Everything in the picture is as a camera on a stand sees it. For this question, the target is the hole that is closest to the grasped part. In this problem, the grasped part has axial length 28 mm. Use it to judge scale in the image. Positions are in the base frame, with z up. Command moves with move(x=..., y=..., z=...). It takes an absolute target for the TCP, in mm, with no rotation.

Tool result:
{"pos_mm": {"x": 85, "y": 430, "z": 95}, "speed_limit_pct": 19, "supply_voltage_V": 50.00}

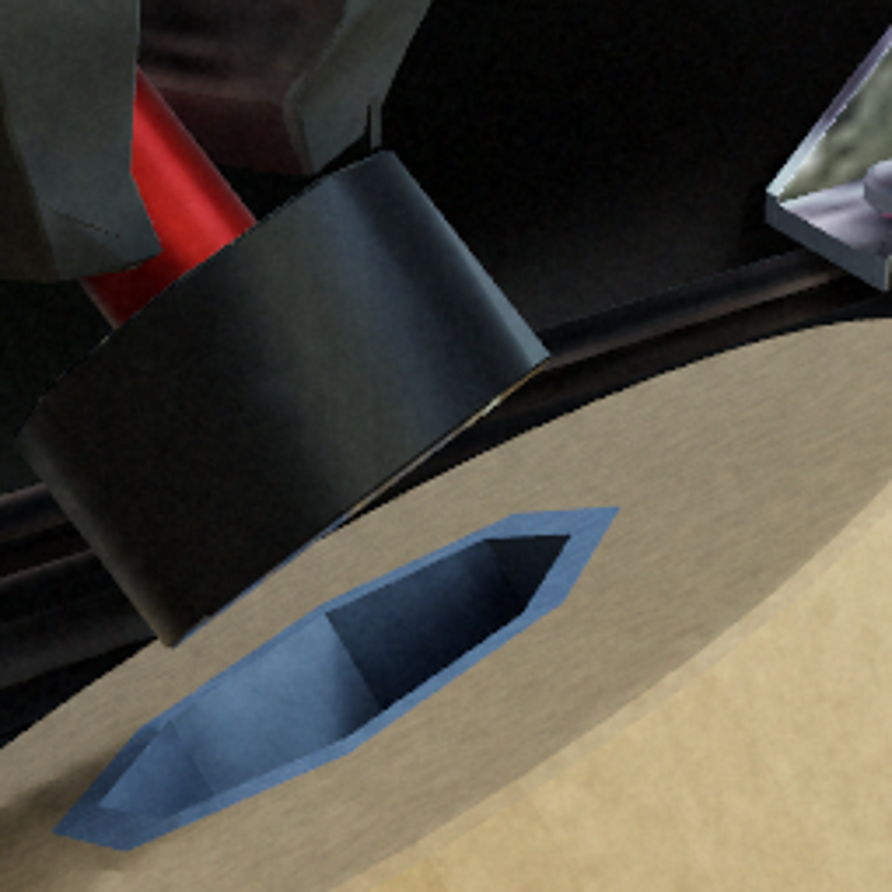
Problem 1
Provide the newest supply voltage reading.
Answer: 50.00 V
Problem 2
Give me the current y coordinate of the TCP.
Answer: 430 mm
